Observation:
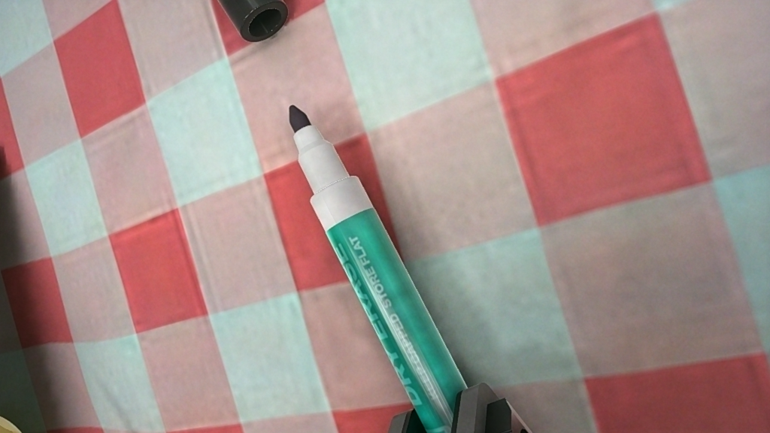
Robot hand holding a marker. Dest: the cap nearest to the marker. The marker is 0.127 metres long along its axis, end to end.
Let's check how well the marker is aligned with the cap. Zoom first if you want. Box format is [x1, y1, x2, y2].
[140, 0, 380, 240]
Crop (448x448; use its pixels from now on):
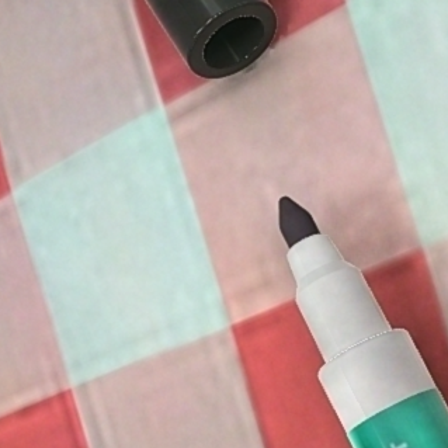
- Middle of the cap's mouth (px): [234, 42]
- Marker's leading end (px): [282, 197]
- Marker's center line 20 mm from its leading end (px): [342, 314]
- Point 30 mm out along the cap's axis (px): [336, 187]
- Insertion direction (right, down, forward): [-0.56, -0.81, 0.18]
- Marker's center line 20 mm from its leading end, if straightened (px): [355, 303]
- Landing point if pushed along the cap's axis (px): [183, 53]
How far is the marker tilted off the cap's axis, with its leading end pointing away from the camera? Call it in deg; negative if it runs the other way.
-4.4
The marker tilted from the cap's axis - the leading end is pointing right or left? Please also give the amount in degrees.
7.4° right
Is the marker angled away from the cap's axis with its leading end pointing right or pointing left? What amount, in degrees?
7.4° right
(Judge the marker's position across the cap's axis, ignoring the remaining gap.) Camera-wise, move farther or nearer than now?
Farther
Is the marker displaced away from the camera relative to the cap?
No
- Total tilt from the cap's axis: 8.6°
